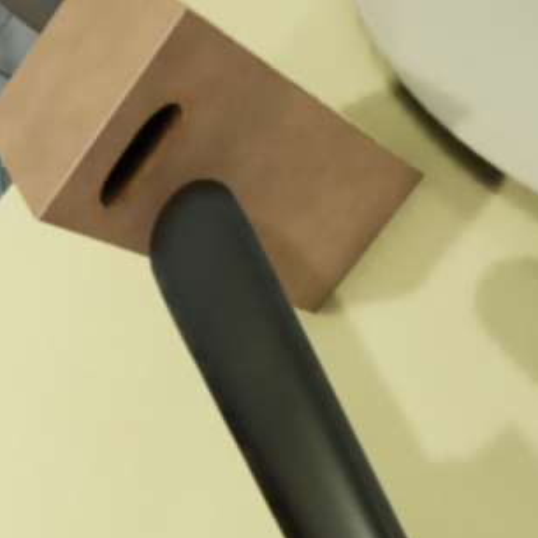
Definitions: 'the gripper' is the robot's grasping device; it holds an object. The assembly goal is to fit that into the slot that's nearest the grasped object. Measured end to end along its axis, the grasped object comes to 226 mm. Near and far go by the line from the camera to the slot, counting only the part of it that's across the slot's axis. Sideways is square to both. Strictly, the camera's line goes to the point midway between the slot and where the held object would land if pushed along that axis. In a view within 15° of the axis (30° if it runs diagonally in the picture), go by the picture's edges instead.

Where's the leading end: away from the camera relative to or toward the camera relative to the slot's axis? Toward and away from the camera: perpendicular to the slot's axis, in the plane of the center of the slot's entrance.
Away
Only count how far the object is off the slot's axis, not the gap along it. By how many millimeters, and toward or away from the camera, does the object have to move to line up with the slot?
1.8 mm toward the camera.
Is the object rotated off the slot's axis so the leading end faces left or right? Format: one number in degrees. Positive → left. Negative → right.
-9
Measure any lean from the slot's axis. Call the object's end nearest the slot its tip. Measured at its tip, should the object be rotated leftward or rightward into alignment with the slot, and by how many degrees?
Leftward, 9°
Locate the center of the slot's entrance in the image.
(141, 156)
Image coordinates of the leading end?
(172, 196)
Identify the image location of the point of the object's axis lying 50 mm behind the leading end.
(298, 440)
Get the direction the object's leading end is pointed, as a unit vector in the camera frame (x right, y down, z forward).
[-0.35, -0.53, 0.77]
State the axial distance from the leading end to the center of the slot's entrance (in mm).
11.8 mm
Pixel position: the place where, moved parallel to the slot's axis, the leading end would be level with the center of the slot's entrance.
(143, 162)
